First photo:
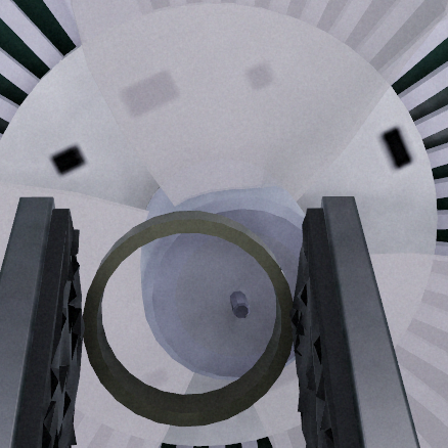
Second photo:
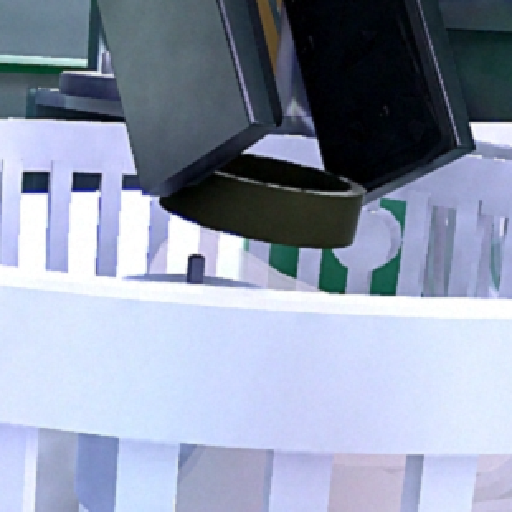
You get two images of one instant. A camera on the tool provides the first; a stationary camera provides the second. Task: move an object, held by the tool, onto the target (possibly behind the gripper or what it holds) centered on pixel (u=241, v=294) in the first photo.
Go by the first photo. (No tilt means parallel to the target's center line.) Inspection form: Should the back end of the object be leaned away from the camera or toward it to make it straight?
The back end should be leaned 6.9° away from the camera.
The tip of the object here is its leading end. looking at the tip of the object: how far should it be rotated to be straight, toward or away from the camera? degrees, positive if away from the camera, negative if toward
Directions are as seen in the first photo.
-6.9°
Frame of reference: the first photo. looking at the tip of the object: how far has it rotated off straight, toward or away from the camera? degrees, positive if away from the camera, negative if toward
+6.9°
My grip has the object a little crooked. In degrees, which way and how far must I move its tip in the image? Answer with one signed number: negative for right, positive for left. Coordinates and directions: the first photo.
2.1°
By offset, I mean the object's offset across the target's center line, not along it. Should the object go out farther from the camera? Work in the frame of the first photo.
Yes
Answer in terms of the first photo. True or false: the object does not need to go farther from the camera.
False
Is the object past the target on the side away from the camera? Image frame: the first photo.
No
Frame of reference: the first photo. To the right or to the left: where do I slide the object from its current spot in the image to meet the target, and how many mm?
To the right, 8.0 mm
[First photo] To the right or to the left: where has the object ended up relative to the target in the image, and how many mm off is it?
To the left, 8.0 mm
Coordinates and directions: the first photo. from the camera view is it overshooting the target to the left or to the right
to the left
